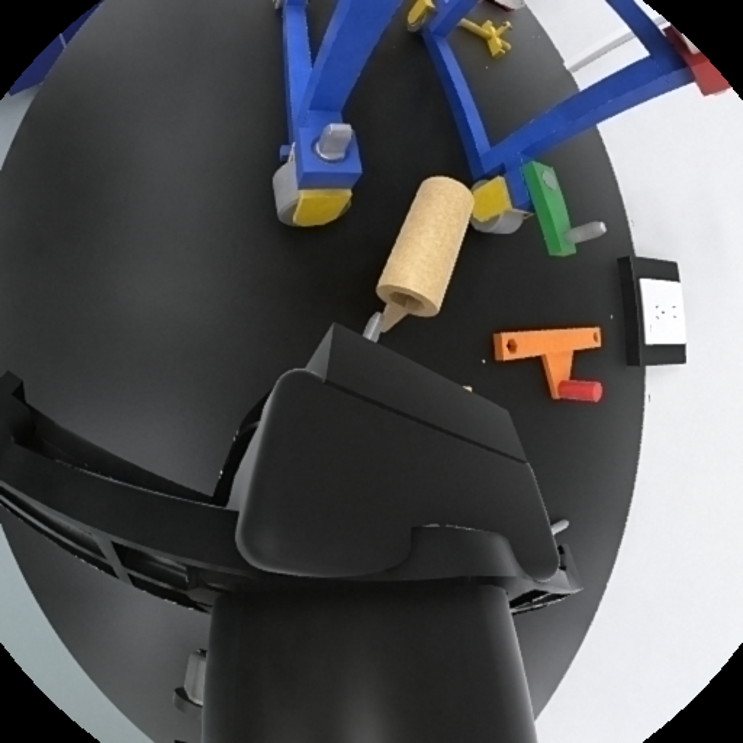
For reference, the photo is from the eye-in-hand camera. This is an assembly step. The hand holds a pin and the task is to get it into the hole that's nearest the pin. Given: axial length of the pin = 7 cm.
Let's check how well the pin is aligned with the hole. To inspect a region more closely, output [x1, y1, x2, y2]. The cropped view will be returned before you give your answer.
[300, 220, 450, 370]
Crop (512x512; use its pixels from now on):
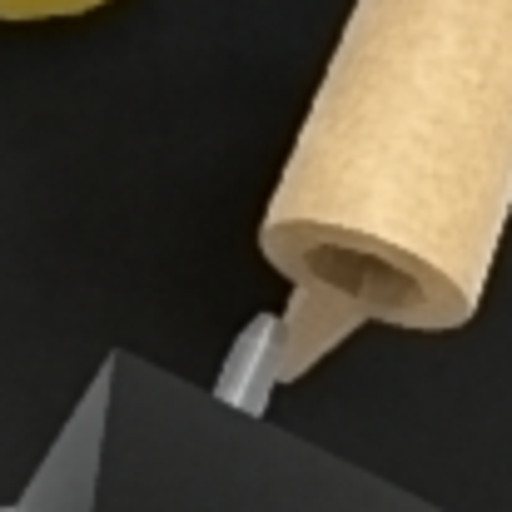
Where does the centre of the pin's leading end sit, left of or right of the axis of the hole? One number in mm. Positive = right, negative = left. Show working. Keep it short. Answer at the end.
Leading end at (275, 319), hole at (364, 277)
Gap along the axis ≈ 9.0 mm
Pushed straight in, it lands at (301, 253)
Its miss has a component of 67.1 px left
Scale that way ≈ 8.3 px/mm
Offset = 67.1 / 8.3 = 8.1 mm
So: -8.1
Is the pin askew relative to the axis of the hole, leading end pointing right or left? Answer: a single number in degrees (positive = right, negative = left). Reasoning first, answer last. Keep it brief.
Leading end at (275, 319)
10 mm back along its center line: (240, 394)
If it were straight, that would be at (244, 395)
The difference has a component of 4.3 px left
At about 8.55 px/mm, that's 4.3 / 8.55 = 0.5 mm
Its rear end leans asin(0.5 / 10) = 3° that way, so its leading end points right
So: +3
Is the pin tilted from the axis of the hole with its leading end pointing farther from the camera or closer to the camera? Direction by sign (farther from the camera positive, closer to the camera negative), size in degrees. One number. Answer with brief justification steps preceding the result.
If it were straight, the pin would be seen about 73° from end-on
It's seen about 78° from end-on
Its rear end leans 78 - 73 = 5° farther from the camera, so its leading end points closer to the camera
So: -5
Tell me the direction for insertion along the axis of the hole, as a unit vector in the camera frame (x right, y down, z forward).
[0.36, -0.92, 0.12]
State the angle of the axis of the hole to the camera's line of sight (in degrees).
69°
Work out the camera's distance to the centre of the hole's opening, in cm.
13.2 cm
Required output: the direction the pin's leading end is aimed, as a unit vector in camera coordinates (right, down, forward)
[0.41, -0.91, 0.04]
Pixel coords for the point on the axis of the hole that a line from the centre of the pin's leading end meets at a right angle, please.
(338, 343)
